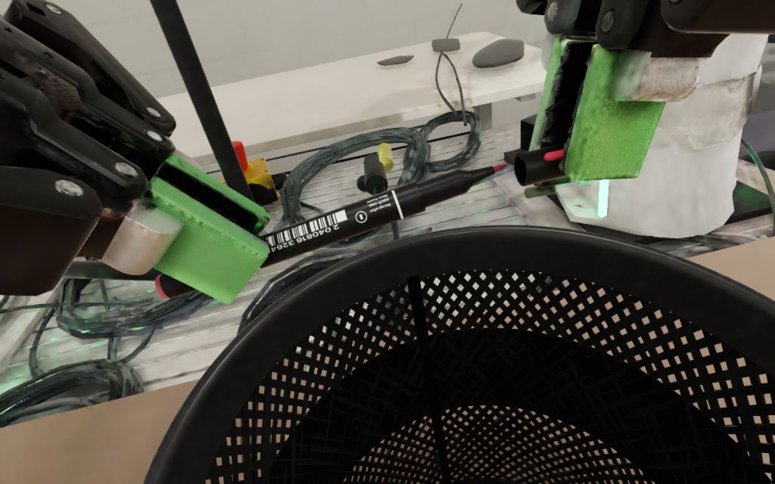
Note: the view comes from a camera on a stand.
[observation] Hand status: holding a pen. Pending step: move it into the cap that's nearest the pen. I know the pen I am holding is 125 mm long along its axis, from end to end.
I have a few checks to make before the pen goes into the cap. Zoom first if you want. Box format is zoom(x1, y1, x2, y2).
zoom(410, 100, 550, 240)
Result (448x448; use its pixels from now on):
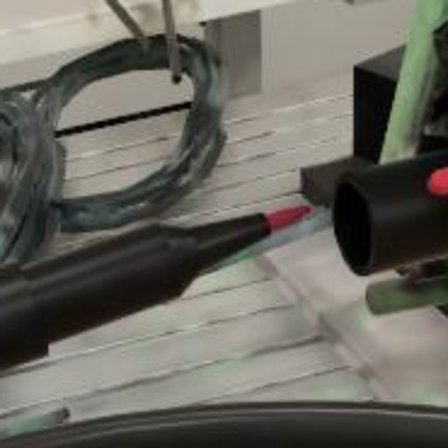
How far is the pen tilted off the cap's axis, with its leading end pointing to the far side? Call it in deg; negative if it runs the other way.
-3
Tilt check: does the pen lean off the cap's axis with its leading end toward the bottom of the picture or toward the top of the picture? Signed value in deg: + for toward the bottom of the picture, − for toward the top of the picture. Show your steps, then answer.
Leading end at (311, 208)
30 mm back along its center line: (40, 304)
If it were straight, that would be at (33, 273)
The difference has a component of 32.2 px toward the bottom of the picture
At about 9.63 px/mm, that's 32.2 / 9.63 = 3.3 mm
Its back end leans asin(3.3 / 30) = 6° that way, so its leading end points toward the top of the picture
Final answer: -6
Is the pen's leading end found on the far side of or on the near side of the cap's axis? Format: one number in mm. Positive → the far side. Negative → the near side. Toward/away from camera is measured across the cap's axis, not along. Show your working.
Leading end at (311, 208), cap at (352, 225)
Gap along the axis ≈ 2.2 mm
Pushed straight in, it lands at (332, 203)
Its miss has a component of 15.8 px to the far side
Scale that way ≈ 3.68 px/mm
Offset = 15.8 / 3.68 = 4.3 mm
Final answer: 4.3
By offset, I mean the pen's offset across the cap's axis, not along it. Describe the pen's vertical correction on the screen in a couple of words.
Move it down
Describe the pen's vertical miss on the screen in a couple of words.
Too far up
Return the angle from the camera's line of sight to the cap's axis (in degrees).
69
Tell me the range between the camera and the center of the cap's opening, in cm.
14.6 cm
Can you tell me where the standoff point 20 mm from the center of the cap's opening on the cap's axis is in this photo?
(162, 269)
